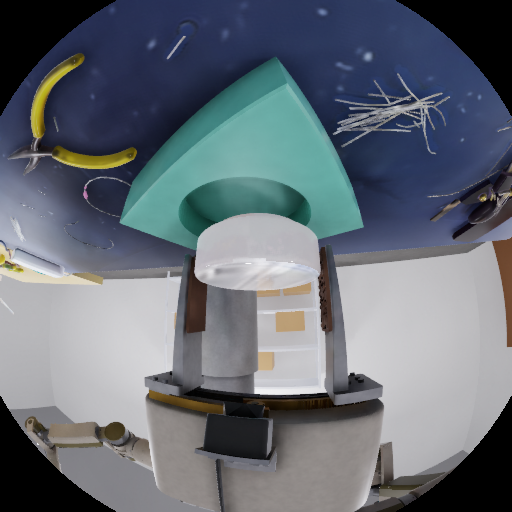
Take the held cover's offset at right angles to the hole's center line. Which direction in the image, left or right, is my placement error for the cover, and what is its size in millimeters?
Right, 8.3 mm

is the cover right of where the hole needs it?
yes

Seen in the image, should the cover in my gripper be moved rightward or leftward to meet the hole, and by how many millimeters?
Leftward, 8.3 mm

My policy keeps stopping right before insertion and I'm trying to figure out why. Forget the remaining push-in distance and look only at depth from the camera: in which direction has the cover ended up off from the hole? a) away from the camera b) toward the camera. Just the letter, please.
a

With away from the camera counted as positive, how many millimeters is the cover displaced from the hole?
16.7 mm
